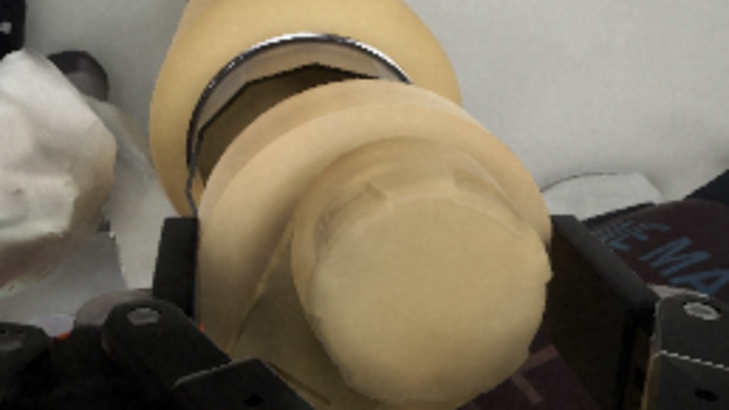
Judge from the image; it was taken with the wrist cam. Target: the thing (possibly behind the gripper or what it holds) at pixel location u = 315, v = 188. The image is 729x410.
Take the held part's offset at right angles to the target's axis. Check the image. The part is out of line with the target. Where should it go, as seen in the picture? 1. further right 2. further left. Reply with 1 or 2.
2
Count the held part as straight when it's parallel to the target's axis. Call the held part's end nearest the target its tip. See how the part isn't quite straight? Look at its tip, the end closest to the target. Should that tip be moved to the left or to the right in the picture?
Right
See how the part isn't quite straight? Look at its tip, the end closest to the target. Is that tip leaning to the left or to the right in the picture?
Left
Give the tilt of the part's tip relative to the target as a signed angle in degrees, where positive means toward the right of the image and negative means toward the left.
-4.4°
